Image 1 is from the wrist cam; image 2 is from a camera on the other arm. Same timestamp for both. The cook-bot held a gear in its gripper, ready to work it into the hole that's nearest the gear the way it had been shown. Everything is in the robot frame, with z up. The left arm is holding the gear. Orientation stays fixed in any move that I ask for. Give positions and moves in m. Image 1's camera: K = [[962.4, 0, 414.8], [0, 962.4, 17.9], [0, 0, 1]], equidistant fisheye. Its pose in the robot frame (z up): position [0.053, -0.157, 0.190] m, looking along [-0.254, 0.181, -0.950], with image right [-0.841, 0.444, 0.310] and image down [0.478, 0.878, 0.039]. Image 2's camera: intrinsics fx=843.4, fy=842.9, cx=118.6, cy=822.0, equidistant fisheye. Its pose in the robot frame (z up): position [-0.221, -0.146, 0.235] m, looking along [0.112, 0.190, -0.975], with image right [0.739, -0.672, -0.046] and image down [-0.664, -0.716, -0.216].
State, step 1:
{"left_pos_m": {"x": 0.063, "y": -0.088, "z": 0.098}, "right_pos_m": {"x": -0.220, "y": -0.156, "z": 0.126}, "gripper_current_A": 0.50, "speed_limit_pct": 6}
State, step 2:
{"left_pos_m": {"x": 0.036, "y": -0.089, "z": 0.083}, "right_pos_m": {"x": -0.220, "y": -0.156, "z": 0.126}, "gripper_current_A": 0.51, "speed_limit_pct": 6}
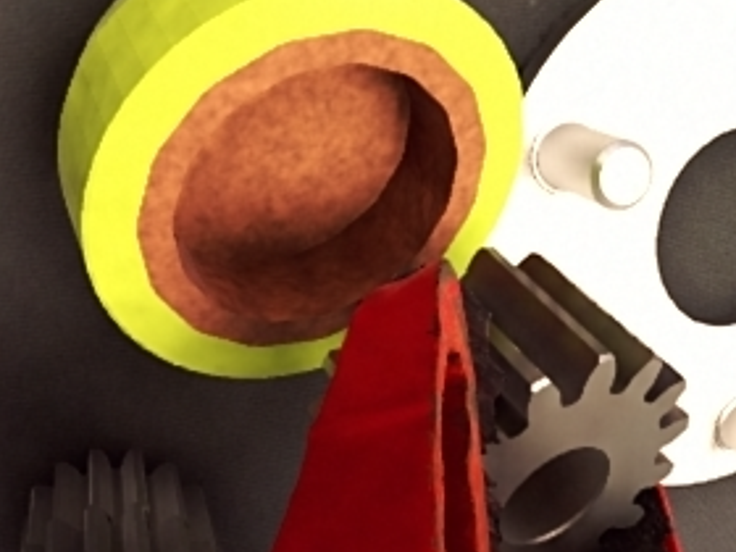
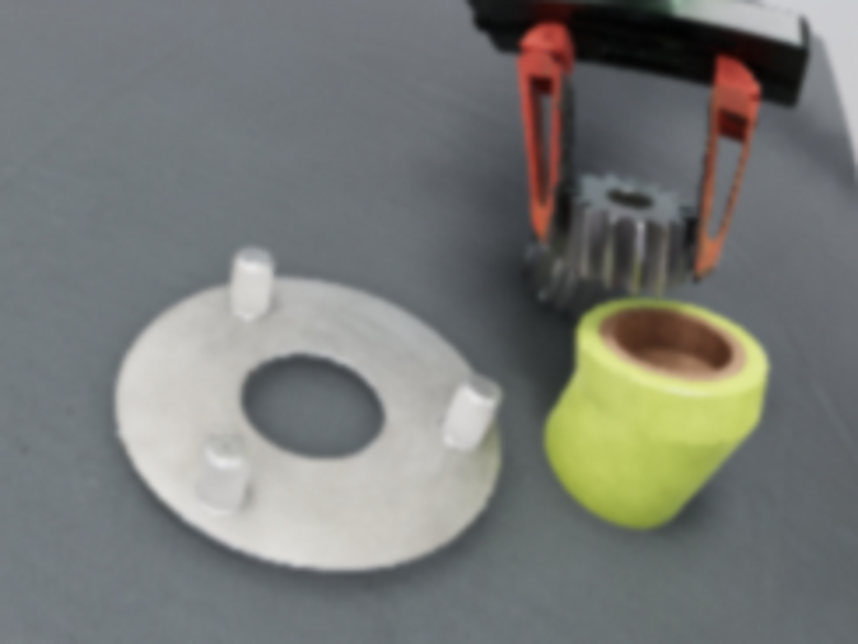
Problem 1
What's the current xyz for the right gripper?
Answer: {"x": -0.220, "y": -0.156, "z": 0.126}
